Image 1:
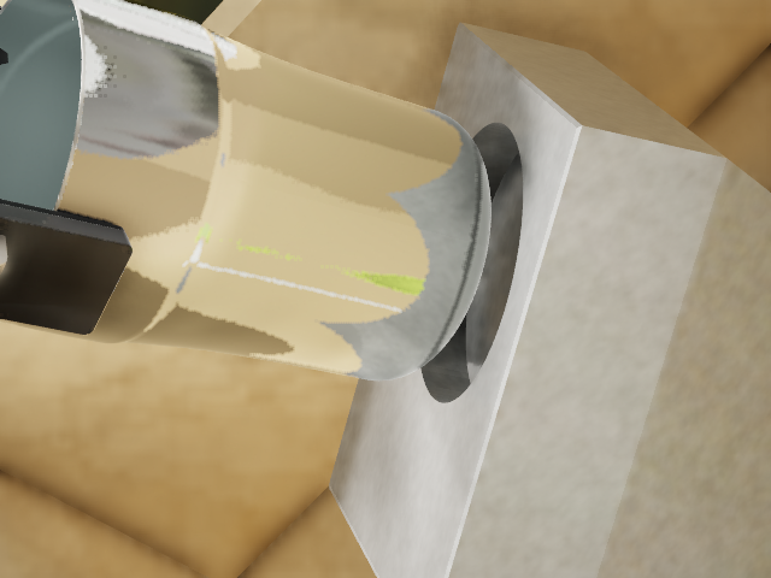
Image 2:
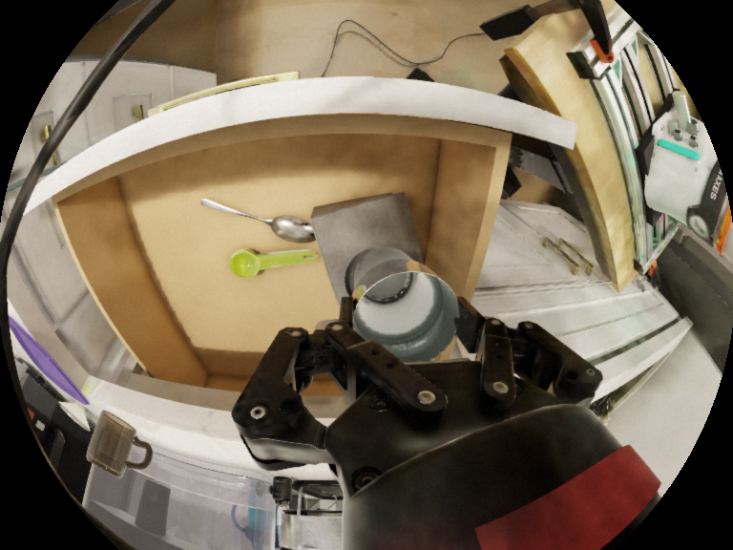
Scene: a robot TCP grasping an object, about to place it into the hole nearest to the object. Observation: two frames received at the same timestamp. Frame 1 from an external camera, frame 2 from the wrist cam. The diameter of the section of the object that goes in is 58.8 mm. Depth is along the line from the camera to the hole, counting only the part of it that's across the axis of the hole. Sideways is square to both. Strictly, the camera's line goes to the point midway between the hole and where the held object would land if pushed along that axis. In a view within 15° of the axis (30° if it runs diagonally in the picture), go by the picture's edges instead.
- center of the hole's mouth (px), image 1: x=468, y=262
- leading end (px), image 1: x=428, y=252
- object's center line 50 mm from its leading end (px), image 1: x=222, y=199
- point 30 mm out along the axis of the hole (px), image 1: x=333, y=234
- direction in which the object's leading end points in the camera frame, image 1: [0.85, 0.21, 0.49]
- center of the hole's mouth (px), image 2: x=375, y=278
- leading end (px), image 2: x=384, y=275
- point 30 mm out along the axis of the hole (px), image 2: x=385, y=284
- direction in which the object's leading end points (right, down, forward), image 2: [-0.08, -0.30, 0.95]
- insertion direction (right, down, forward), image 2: [-0.25, -0.15, 0.96]
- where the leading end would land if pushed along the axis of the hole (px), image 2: x=382, y=274
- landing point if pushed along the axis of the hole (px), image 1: x=457, y=258
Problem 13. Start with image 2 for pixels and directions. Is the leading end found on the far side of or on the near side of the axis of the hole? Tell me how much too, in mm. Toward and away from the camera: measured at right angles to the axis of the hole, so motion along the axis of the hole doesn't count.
far side, 4.3 mm
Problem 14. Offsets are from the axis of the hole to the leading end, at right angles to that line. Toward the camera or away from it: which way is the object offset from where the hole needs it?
Away
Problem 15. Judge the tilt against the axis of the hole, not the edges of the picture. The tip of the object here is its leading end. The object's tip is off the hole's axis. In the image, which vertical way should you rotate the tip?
Down
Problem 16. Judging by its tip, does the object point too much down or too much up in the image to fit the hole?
up
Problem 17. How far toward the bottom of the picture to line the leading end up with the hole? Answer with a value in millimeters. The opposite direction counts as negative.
6.7
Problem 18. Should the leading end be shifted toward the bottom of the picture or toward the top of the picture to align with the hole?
down
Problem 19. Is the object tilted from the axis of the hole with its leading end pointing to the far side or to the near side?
far side
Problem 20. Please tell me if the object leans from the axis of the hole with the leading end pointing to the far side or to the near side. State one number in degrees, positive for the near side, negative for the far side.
-5
